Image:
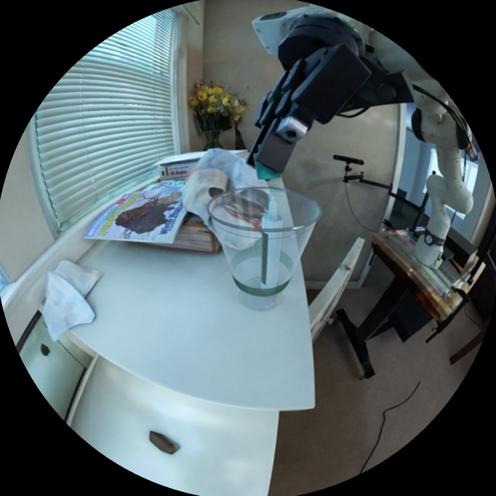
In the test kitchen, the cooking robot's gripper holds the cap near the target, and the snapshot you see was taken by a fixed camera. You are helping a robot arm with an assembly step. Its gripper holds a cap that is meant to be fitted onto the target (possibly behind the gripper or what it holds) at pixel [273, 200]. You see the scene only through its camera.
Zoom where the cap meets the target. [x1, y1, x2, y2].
[210, 140, 310, 240]
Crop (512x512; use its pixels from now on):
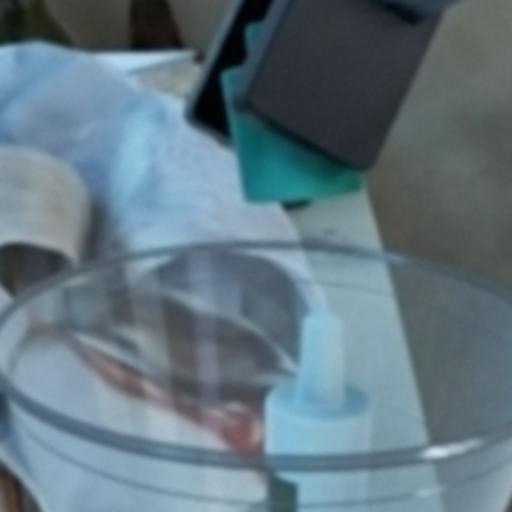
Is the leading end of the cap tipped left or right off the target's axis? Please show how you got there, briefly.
Leading end at [304, 197]
10 mm back along its center line: [296, 134]
If it were straight, that would be at [305, 134]
The difference has a component of 10.0 px left
At about 6.67 px/mm, that's 10.0 / 6.67 = 1.5 mm
Its rear end leans asin(1.5 / 10) = 9° that way, so its leading end points right
So: Right
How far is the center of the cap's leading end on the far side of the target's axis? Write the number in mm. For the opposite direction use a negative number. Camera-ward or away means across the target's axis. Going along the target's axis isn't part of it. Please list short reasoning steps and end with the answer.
Leading end at [304, 197], target at [323, 312]
Gap along the axis ≈ 19.1 mm
Pushed straight on, it lands at [300, 312]
Its miss has a component of 1.3 px closer to the camera
Scale that way ≈ 2.09 px/mm
Offset = 1.3 / 2.09 = 0.6 mm
So: -0.6
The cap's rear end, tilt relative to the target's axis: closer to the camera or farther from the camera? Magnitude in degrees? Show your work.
Leading end at [304, 197]
10 mm back along its center line: [296, 134]
If it were straight, that would be at [305, 134]
The difference has a component of 1.6 px farther from the camera
At about 0.96 px/mm, that's 1.6 / 0.96 = 1.7 mm
Its rear end leans asin(1.7 / 10) = 10° that way, so its leading end points closer to the camera
So: 10° farther
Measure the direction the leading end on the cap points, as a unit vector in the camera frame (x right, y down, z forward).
[0.14, 0.90, 0.41]
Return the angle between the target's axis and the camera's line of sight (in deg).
70
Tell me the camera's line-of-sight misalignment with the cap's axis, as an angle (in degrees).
87
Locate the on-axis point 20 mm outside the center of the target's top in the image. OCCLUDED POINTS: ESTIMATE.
[328, 192]
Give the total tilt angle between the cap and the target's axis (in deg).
13
